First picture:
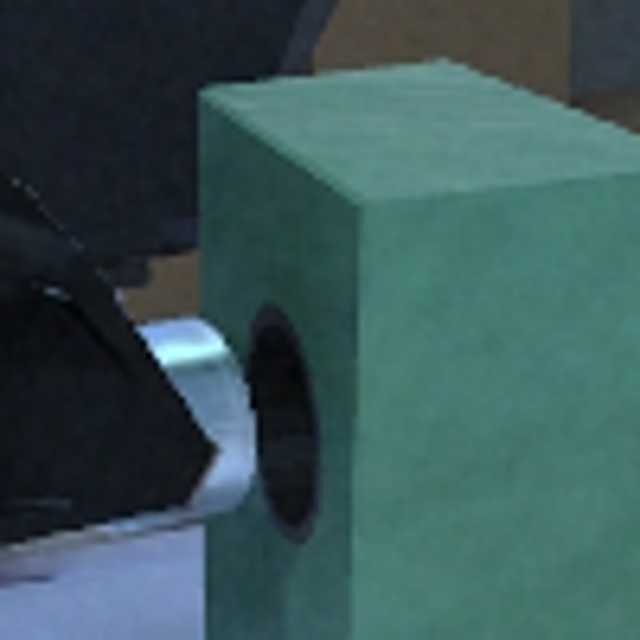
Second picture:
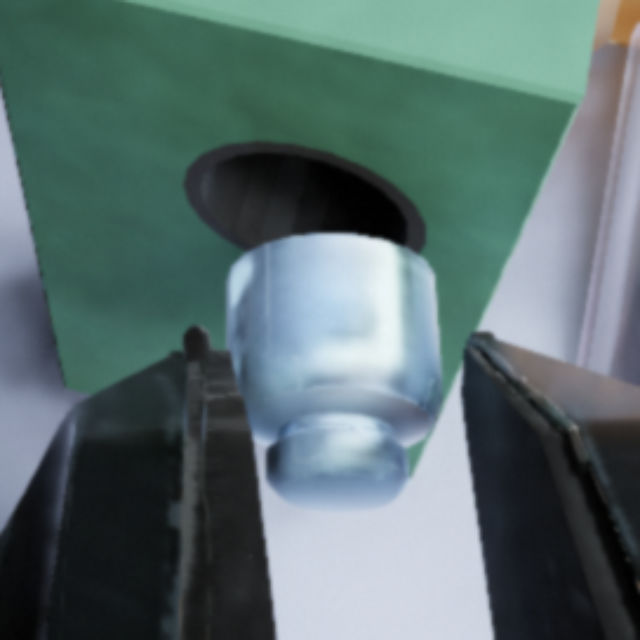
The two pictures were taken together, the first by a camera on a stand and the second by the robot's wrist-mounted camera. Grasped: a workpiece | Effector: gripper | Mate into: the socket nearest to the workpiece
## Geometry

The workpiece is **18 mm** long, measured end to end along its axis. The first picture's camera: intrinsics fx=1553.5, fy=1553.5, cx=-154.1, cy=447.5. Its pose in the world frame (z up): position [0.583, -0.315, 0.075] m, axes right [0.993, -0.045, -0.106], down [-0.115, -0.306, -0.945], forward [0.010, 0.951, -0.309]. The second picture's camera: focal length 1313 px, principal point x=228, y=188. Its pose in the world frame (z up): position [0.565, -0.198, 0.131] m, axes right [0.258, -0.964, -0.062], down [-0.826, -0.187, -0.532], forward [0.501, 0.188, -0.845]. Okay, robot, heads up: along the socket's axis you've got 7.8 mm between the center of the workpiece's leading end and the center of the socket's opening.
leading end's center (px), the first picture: x=205, y=414
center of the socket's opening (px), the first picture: x=280, y=424
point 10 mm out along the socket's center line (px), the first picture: x=170, y=436
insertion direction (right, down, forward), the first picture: [0.99, -0.12, 0.01]
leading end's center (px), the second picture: x=330, y=281
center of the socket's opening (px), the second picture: x=303, y=213
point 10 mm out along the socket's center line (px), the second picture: x=276, y=311
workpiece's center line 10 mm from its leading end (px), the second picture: x=334, y=392
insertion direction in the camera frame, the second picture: [0.26, -0.83, 0.50]
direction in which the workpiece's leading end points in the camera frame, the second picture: [0.01, -0.85, 0.53]
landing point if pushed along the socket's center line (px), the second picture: x=350, y=204
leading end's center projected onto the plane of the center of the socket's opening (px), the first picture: x=295, y=403
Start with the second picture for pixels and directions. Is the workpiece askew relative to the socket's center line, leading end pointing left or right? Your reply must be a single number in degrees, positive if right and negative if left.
-14
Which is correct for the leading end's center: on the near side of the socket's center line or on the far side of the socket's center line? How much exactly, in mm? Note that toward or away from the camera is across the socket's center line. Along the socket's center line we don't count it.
3.7 mm to the near side
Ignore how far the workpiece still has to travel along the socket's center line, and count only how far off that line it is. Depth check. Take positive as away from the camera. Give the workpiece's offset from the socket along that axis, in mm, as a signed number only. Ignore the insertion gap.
-3.7
